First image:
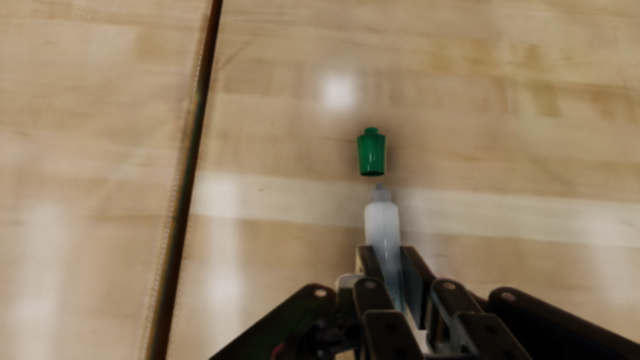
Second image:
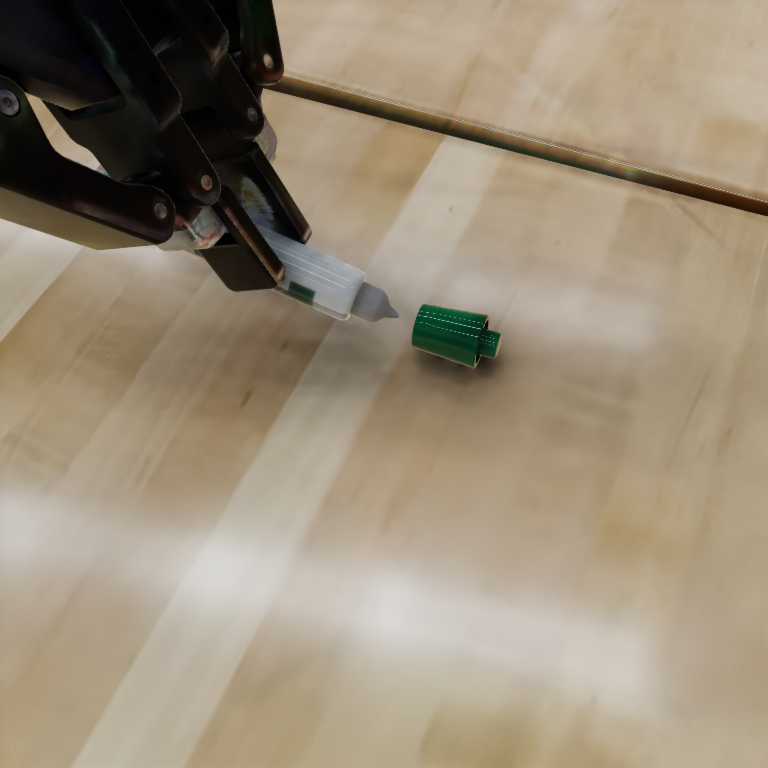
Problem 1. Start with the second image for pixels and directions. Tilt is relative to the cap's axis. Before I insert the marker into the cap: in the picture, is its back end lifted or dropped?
Lifted
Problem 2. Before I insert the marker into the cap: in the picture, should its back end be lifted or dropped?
Dropped
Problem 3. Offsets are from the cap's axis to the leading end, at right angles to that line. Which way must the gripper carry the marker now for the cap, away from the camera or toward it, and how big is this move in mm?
Away from the camera, 6.0 mm.
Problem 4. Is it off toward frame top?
Yes
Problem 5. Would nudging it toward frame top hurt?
Yes
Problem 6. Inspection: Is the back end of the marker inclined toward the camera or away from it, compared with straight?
The back end is inclined 11° toward the camera.
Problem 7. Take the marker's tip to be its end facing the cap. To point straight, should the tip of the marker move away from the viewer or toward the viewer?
toward
